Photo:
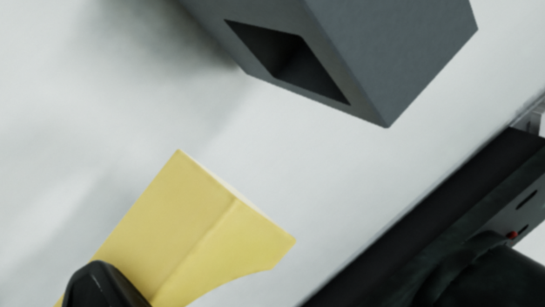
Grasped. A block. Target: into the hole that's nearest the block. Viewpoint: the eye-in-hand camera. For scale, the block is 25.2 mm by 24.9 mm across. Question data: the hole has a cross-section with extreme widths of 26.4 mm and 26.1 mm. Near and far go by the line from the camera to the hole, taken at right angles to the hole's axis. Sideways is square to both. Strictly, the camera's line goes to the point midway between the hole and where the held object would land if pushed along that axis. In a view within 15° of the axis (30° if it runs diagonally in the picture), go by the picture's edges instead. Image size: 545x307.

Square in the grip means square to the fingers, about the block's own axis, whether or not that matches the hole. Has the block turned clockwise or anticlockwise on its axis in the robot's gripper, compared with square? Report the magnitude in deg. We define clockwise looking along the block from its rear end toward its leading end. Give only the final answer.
Clockwise, 4.1°
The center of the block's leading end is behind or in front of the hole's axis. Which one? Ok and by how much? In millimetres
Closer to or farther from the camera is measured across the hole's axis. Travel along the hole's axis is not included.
In front, 3.7 mm
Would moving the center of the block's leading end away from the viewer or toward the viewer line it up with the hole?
Away
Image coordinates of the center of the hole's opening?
(284, 60)
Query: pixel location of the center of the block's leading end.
(235, 191)
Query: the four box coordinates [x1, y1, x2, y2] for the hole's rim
[222, 18, 352, 106]
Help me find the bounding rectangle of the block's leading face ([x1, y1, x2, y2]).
[177, 146, 299, 241]
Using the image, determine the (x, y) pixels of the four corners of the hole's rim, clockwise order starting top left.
(222, 18), (301, 35), (352, 106), (273, 77)
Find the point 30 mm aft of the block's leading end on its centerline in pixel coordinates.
(158, 283)
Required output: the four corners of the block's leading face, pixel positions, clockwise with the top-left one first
(177, 146), (233, 187), (299, 241), (238, 198)
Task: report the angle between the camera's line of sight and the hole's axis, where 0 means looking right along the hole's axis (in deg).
73.6°
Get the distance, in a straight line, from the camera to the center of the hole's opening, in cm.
10.3 cm
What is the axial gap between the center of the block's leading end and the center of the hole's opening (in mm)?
31.8 mm
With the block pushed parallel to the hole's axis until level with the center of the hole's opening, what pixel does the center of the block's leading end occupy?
(328, 83)
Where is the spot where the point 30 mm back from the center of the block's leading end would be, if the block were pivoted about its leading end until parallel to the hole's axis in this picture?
(157, 283)
